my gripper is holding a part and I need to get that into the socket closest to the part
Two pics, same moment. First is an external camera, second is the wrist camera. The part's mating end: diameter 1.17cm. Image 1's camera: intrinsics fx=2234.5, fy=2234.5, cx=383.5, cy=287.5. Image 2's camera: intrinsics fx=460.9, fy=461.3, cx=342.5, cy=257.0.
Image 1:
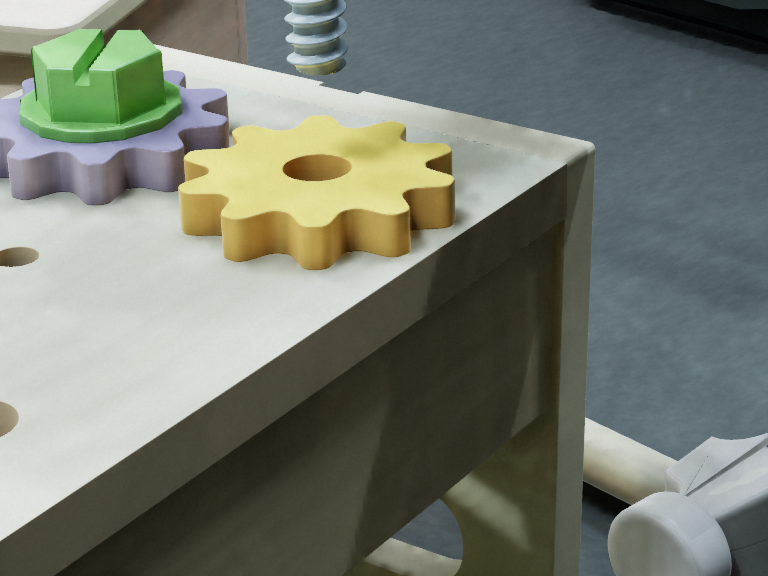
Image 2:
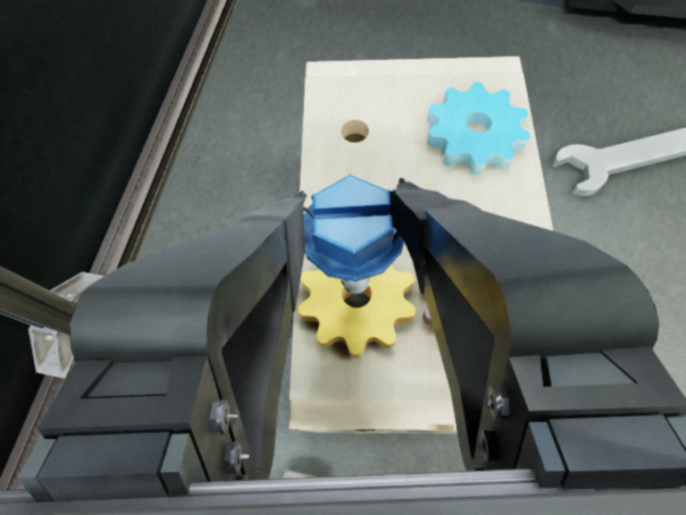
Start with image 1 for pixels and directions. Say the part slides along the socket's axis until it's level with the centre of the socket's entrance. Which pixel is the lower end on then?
(322, 163)
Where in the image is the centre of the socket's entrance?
(317, 167)
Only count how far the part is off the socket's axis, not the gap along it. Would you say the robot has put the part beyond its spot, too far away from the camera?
Yes
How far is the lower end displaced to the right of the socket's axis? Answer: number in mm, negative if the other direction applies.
1
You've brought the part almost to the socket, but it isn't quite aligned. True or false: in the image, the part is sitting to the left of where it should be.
False
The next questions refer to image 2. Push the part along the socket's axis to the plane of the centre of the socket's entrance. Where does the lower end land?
(356, 297)
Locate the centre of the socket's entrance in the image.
(356, 293)
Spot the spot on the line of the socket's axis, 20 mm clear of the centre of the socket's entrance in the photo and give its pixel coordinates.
(356, 277)
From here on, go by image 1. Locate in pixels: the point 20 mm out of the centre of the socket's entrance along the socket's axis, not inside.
(312, 69)
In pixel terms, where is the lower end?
(317, 66)
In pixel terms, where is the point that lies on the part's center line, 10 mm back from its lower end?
(315, 16)
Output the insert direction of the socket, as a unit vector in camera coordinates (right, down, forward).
[0.03, 0.90, 0.44]
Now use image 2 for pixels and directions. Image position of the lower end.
(356, 281)
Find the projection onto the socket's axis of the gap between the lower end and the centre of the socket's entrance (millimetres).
20
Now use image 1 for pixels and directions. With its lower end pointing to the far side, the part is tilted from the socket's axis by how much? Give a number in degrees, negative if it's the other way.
1
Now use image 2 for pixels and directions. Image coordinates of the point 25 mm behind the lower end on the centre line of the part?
(355, 257)
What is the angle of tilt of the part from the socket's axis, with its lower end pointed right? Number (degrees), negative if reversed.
0
